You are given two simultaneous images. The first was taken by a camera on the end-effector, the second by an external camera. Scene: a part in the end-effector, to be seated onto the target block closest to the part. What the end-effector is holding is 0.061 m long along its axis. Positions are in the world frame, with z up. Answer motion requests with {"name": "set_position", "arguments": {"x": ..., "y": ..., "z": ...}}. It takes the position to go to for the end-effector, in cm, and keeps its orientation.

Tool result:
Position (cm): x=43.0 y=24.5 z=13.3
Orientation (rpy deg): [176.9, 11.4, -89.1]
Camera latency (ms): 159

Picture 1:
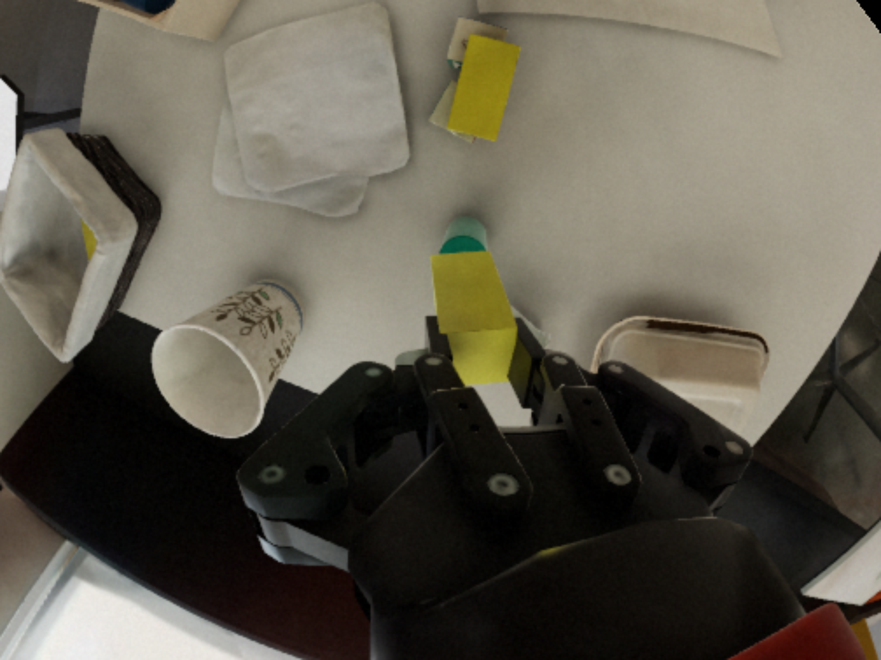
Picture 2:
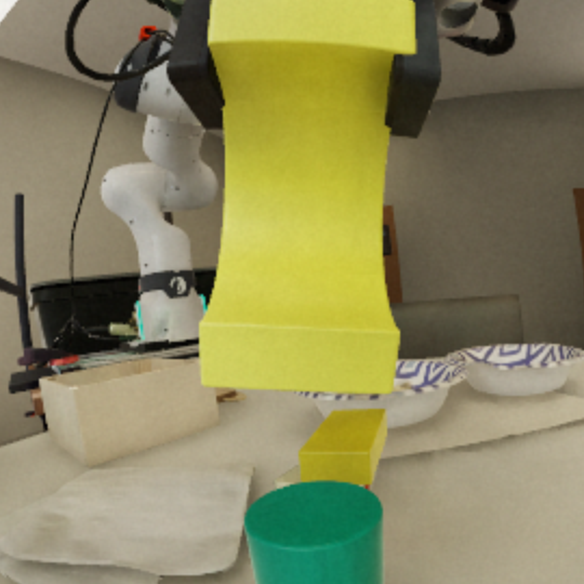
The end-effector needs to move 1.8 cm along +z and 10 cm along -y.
{"name": "set_position", "arguments": {"x": 43.0, "y": 14.5, "z": 15.1}}

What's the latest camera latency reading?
159 ms
